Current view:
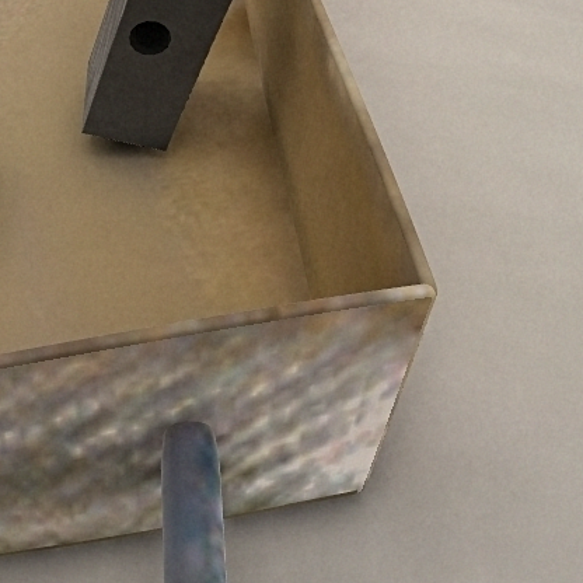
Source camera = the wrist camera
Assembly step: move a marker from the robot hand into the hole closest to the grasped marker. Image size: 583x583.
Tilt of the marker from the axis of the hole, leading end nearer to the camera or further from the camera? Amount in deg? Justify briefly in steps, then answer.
If it were straight, the marker would be seen about 58° from end-on
It's seen about 57° from end-on
Its tail end leans 58 - 57 = 1° nearer to the camera, so its leading end points further from the camera
=> further, 1°

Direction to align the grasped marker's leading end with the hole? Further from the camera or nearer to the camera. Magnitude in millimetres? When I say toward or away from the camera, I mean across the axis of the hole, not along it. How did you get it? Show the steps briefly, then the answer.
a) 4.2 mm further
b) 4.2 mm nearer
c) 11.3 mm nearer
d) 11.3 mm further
Leading end at (189, 431), hole at (150, 38)
Gap along the axis ≈ 140.1 mm
Pushed straight in, it lands at (175, 48)
Its miss has a component of 11.1 px further from the camera
Scale that way ≈ 2.64 px/mm
Offset = 11.1 / 2.64 = 4.2 mm
=> b

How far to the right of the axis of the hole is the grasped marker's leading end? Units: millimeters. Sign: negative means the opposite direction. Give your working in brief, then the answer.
Leading end at (189, 431), hole at (150, 38)
Gap along the axis ≈ 140.1 mm
Pushed straight in, it lands at (175, 48)
Its miss has a component of 25.1 px to the right
Scale that way ≈ 3.26 px/mm
Offset = 25.1 / 3.26 = 7.7 mm
=> 7.7
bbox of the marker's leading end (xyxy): [163, 416, 214, 444]
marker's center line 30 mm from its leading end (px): (194, 563)
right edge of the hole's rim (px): (171, 37)
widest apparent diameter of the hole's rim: 42 px
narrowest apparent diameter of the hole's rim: 34 px
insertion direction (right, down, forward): [-0.06, -0.86, 0.50]
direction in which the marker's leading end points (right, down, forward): [-0.06, -0.86, 0.51]
